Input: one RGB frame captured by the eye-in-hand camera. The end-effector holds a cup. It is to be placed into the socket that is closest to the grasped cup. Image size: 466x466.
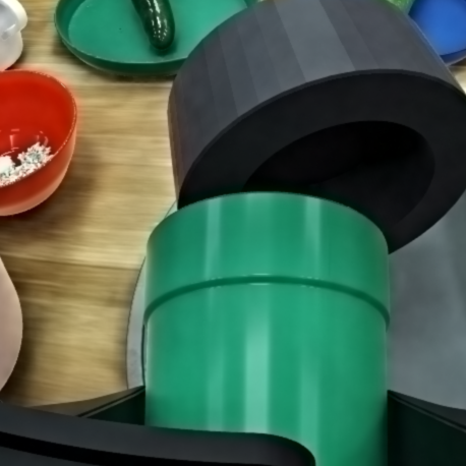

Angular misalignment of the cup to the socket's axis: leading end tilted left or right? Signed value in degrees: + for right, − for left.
11.9

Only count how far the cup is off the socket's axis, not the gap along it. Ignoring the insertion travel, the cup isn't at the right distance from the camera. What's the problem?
It's too close to the camera.

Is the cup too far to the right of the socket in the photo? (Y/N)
N

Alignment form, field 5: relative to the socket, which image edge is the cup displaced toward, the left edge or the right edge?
Left edge
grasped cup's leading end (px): (266, 261)
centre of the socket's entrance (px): (339, 196)
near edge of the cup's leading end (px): (236, 191)
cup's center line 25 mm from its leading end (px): (266, 334)
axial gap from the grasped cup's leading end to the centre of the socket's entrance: 28.2 mm
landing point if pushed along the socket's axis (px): (250, 194)
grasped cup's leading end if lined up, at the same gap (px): (362, 259)
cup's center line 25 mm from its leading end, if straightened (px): (284, 331)
